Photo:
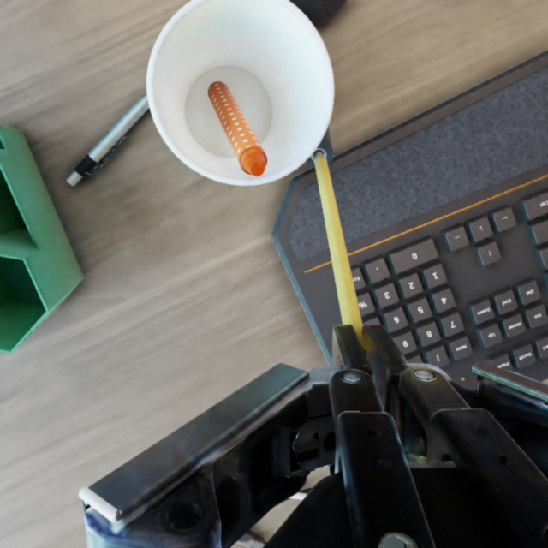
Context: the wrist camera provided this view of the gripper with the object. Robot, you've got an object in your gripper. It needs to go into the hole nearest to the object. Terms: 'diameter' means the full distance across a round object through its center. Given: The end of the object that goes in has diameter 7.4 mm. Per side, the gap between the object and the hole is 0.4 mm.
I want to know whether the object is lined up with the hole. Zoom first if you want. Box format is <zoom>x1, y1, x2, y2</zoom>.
<zoom>250, 110, 350, 210</zoom>
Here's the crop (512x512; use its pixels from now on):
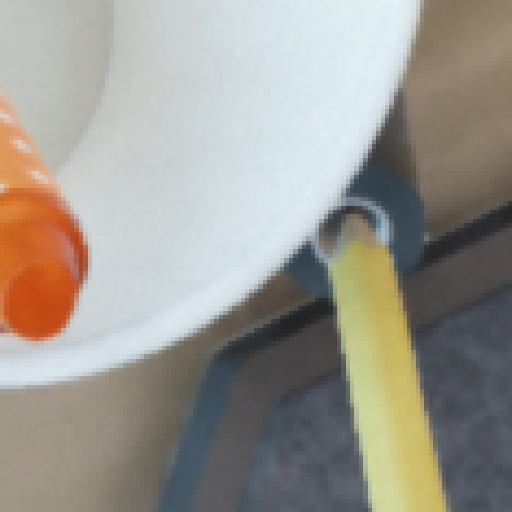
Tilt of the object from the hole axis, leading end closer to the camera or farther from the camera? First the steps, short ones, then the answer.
Leading end at (349, 204)
50 mm back along its center line: (393, 427)
If it were straight, that would be at (383, 459)
The difference has a component of 28.5 px closer to the camera
At about 7.97 px/mm, that's 28.5 / 7.97 = 3.6 mm
Its tail end leans asin(3.6 / 50) = 4° that way, so its leading end points farther from the camera
So: Farther
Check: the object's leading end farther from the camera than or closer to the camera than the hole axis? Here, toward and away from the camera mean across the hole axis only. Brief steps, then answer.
Leading end at (349, 204), hole at (350, 234)
Gap along the axis ≈ 5.8 mm
Pushed straight in, it lands at (346, 179)
Its miss has a component of 55.3 px closer to the camera
Scale that way ≈ 7.36 px/mm
Offset = 55.3 / 7.36 = 7.5 mm
So: Closer
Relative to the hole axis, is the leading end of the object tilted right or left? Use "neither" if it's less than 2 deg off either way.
neither
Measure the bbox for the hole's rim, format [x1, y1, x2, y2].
[317, 204, 384, 264]
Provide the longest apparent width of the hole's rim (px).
69
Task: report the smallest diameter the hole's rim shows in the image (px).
59
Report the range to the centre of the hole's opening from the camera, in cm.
30.3 cm
